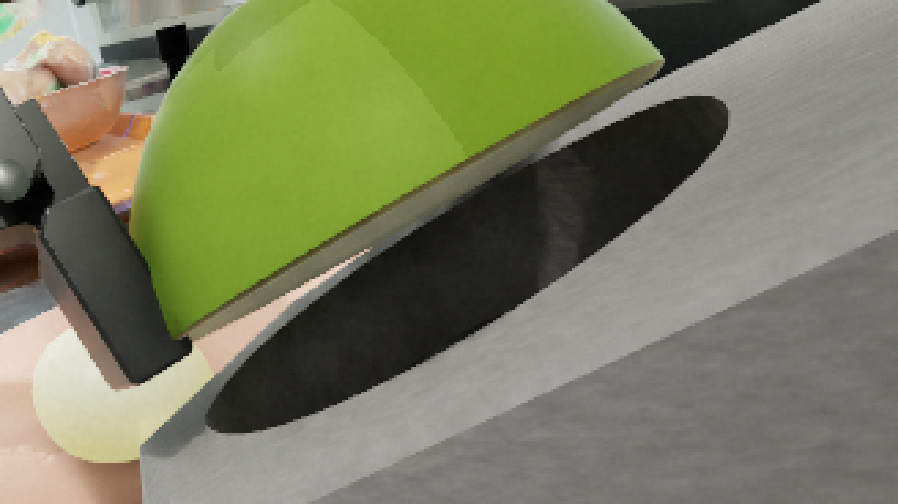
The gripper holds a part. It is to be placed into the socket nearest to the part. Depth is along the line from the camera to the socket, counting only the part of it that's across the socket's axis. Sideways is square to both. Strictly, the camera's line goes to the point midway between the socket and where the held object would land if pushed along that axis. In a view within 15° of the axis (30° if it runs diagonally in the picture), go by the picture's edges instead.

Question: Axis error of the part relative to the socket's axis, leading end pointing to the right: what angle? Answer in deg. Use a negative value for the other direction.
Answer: -6
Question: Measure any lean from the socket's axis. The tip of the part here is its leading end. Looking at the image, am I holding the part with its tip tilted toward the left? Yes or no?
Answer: Yes
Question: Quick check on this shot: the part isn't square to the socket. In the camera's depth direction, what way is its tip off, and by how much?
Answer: Toward the camera, 9°
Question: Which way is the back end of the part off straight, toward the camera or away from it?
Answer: Away from the camera, by 9°.
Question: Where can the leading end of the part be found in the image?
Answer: [366, 242]
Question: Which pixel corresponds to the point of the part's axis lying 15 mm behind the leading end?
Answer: [299, 133]
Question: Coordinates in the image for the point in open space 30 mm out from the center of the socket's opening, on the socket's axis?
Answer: [240, 72]
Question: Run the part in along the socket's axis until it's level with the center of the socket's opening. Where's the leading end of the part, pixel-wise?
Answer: [397, 282]
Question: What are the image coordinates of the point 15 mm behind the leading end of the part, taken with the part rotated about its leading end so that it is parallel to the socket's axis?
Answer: [285, 139]
